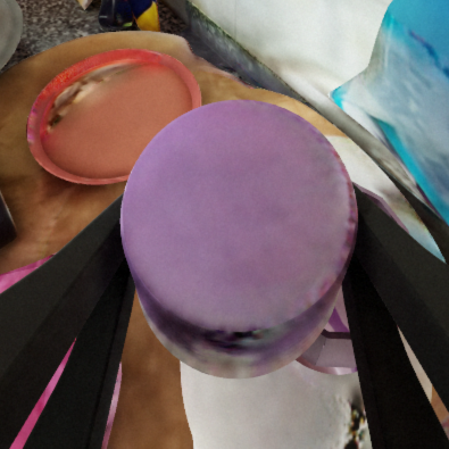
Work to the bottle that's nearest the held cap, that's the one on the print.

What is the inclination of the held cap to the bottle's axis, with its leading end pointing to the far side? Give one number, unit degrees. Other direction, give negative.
3
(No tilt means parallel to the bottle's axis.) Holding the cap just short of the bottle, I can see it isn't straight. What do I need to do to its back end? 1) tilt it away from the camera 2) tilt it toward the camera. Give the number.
1
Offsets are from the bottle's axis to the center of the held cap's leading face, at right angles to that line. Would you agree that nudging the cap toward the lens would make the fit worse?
Yes
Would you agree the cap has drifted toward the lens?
Yes
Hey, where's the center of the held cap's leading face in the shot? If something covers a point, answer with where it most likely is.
(239,246)
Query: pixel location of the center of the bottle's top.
(338,247)
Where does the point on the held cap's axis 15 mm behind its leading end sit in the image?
(239,219)
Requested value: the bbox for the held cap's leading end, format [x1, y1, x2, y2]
[134, 153, 341, 379]
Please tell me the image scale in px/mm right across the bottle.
3.8
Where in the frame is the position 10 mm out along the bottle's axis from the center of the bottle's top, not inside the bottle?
(345,230)
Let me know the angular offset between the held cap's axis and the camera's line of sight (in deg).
20
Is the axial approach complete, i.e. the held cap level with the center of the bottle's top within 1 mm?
no
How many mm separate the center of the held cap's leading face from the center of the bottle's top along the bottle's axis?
15.3 mm
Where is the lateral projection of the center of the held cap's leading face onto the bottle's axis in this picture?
(348,220)
